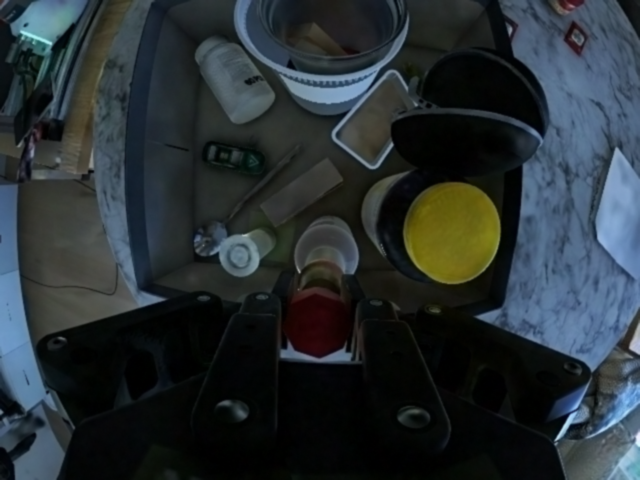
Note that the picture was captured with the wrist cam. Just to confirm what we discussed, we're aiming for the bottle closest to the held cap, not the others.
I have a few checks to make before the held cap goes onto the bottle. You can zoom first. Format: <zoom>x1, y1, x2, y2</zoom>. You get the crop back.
<zoom>280, 250, 400, 370</zoom>
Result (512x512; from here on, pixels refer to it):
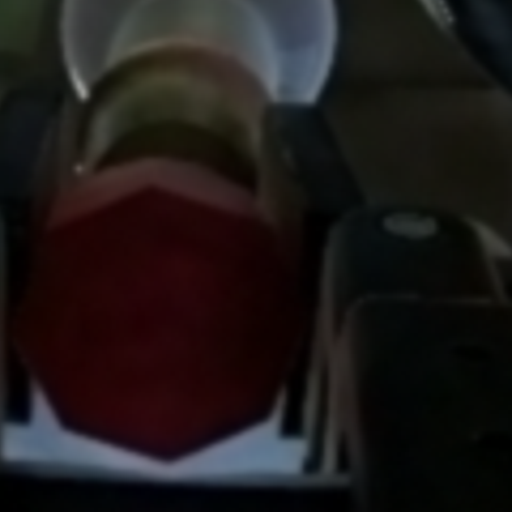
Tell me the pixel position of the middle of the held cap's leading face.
[158, 282]
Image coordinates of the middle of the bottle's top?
[172, 200]
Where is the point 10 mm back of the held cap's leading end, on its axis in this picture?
[160, 313]
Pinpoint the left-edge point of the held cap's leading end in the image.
[32, 263]
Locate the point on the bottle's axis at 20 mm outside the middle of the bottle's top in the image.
[160, 274]
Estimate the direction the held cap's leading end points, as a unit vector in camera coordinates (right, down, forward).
[-0.02, -0.01, 1.00]
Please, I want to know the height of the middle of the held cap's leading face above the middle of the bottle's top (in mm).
20.7
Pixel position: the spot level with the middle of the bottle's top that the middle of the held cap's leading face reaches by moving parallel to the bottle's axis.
[171, 204]
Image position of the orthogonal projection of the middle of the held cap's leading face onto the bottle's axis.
[160, 277]
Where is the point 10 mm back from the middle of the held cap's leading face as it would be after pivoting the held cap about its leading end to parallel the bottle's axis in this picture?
[151, 329]
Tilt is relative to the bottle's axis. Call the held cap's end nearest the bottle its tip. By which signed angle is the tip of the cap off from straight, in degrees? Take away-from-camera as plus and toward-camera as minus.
+9°
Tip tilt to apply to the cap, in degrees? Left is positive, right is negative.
-3°
